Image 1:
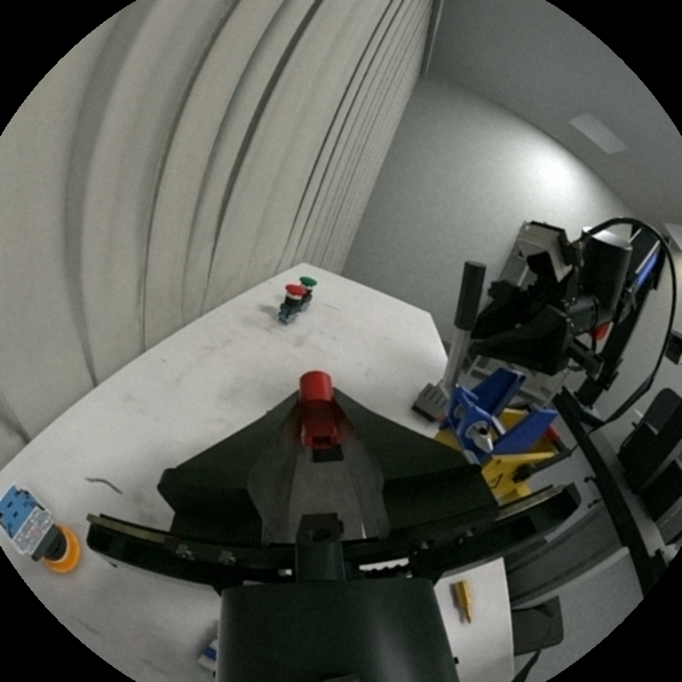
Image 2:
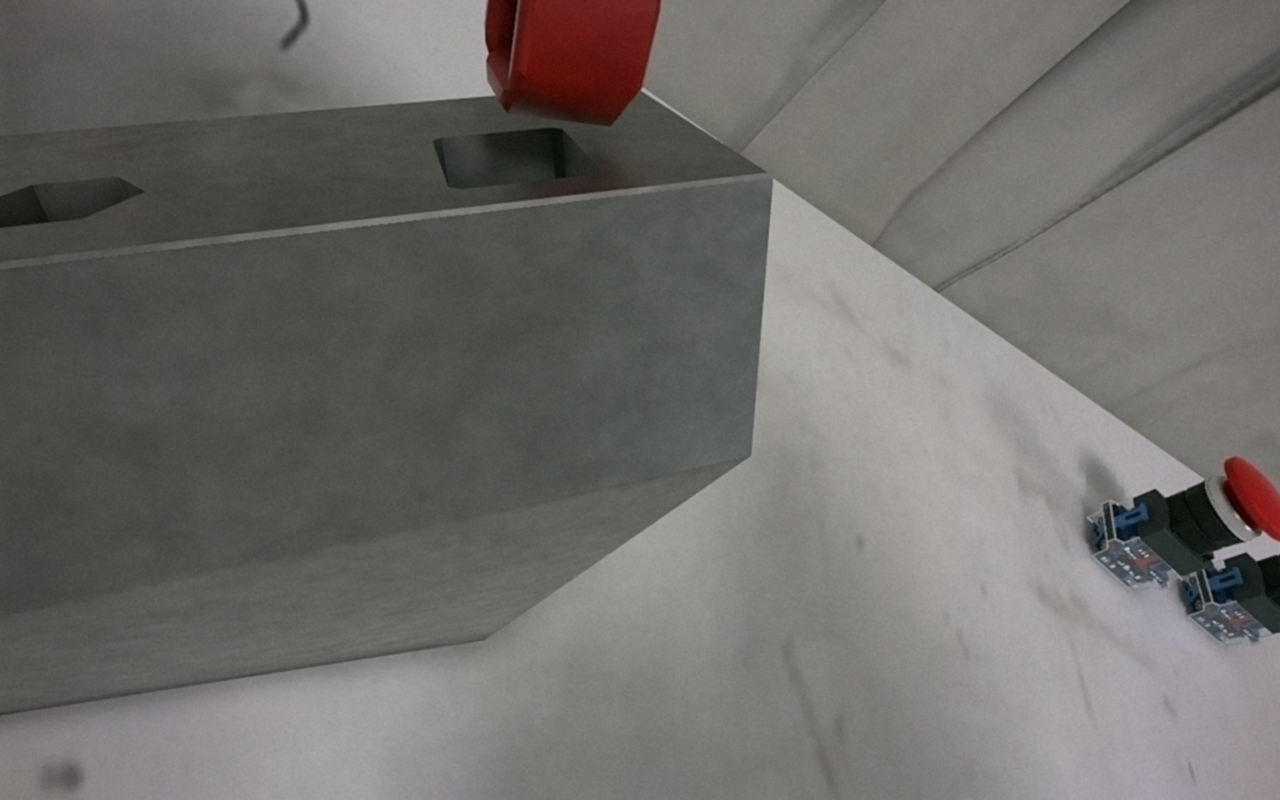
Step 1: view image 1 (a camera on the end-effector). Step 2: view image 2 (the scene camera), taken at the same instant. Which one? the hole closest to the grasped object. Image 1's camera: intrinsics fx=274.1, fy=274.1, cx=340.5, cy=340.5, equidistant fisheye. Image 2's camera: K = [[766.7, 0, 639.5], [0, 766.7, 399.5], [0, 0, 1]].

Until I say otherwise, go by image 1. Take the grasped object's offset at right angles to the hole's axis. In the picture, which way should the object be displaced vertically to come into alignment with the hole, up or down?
Down

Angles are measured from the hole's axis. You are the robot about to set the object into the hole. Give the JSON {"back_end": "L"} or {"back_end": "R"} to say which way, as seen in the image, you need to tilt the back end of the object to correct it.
{"back_end": "L"}

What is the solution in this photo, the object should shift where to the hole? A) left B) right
B

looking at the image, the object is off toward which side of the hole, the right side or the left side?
the left side

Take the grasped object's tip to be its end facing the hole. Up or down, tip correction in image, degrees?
Up 13°
